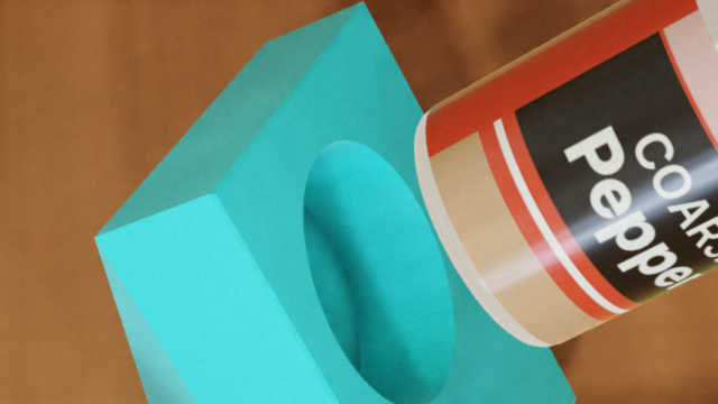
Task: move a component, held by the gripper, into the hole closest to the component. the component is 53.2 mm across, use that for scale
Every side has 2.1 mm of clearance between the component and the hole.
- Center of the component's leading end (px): (480, 232)
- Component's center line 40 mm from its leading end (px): (657, 140)
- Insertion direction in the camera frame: [-0.83, 0.30, 0.47]
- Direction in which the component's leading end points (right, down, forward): [-0.81, 0.45, 0.37]
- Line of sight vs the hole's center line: 62°
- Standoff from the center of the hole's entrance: 24.8 mm
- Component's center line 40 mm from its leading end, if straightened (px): (664, 171)
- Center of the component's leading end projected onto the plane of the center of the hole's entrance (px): (376, 267)

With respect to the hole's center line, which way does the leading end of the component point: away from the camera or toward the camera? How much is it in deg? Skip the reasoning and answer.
Toward, 5°

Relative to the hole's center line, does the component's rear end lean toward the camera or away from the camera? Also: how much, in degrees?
Away, 5°

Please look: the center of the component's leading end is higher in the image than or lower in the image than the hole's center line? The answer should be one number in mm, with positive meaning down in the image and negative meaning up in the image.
-1.4

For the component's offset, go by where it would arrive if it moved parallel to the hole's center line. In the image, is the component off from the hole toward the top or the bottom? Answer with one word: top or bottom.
top

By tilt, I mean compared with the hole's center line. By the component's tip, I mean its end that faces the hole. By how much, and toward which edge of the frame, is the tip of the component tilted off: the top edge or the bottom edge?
9° toward the bottom edge

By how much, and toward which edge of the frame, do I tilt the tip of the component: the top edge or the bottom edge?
9° toward the top edge

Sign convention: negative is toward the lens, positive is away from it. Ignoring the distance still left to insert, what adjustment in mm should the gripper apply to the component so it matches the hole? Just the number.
2.0

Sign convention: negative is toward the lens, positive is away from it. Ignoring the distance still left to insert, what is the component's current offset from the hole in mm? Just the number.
-2.0
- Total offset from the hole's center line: 2.4 mm
